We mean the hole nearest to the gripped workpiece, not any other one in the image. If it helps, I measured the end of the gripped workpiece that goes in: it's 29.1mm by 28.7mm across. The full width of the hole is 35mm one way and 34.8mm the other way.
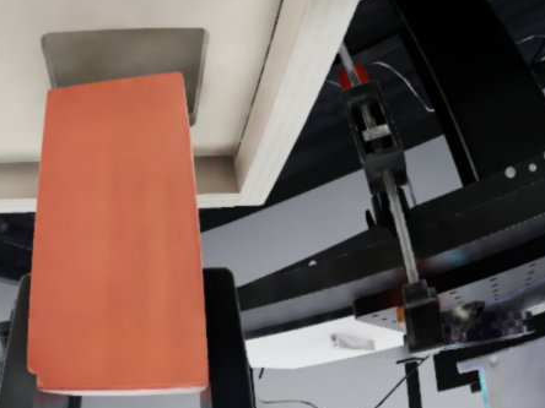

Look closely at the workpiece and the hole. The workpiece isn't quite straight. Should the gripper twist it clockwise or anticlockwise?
clockwise
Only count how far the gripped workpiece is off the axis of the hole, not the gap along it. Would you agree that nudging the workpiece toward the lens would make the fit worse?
No
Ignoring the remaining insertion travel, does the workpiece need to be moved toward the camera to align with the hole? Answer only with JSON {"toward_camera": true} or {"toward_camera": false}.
{"toward_camera": true}
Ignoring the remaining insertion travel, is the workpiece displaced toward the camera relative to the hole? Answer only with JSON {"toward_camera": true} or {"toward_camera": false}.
{"toward_camera": false}
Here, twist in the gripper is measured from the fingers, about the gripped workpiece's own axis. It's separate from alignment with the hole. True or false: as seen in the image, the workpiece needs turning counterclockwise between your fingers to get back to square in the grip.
False
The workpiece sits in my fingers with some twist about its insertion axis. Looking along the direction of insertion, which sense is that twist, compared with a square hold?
Counterclockwise
